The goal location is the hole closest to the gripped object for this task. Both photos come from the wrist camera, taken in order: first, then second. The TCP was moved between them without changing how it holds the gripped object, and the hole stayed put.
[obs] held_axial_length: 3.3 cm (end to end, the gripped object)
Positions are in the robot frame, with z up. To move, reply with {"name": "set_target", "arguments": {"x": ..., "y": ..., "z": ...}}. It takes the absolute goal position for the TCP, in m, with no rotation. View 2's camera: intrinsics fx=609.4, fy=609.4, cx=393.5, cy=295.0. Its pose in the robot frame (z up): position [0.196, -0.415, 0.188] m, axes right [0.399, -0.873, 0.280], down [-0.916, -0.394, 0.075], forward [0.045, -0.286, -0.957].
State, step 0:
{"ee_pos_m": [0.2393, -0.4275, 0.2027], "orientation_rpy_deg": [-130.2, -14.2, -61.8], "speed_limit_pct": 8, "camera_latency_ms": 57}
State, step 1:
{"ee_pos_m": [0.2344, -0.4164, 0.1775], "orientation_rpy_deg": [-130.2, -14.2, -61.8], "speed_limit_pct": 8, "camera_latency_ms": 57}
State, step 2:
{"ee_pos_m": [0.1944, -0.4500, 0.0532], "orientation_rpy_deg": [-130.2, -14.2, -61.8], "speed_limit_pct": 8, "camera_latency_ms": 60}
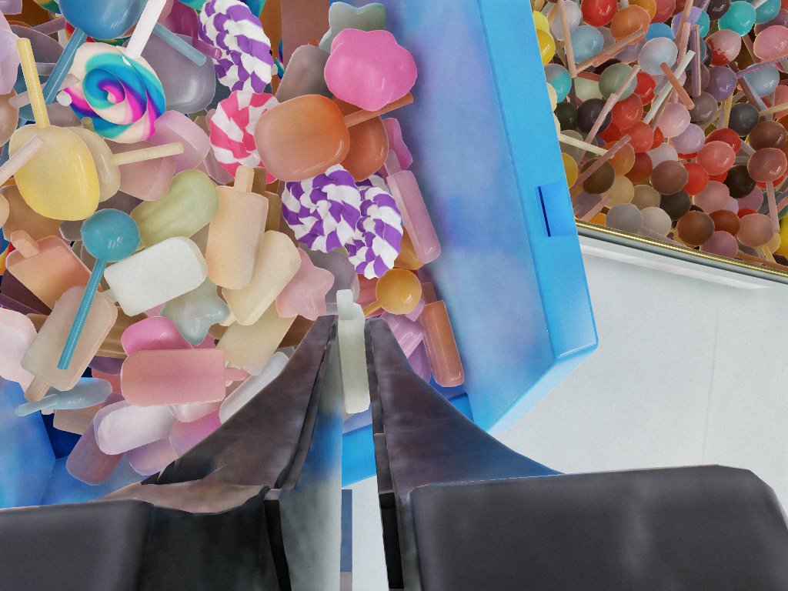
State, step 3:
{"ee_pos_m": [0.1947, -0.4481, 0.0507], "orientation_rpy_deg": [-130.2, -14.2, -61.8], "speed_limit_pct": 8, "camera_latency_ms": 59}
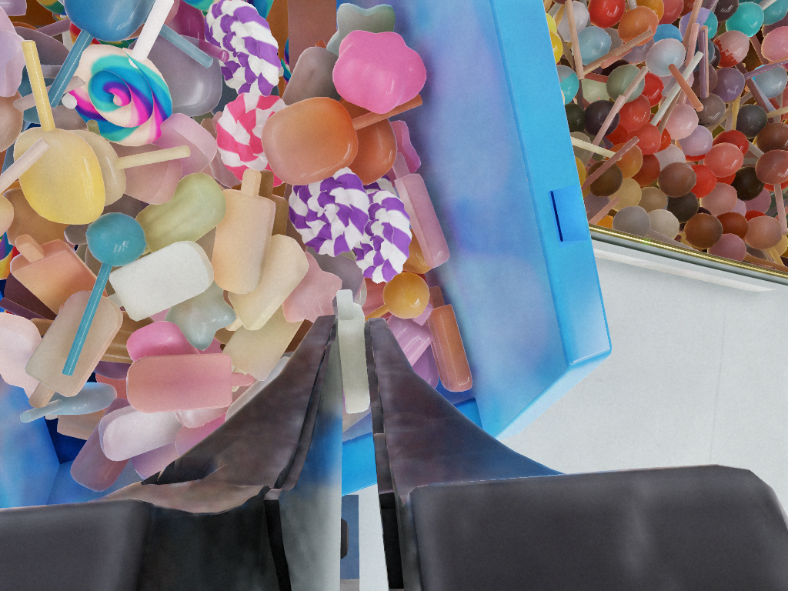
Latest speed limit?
8%
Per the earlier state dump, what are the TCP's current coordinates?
[0.1947, -0.4481, 0.0507]
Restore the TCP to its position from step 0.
{"name": "set_target", "arguments": {"x": 0.2393, "y": -0.4275, "z": 0.2027}}
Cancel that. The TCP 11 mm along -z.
{"name": "set_target", "arguments": {"x": 0.1947, "y": -0.4481, "z": 0.0397}}
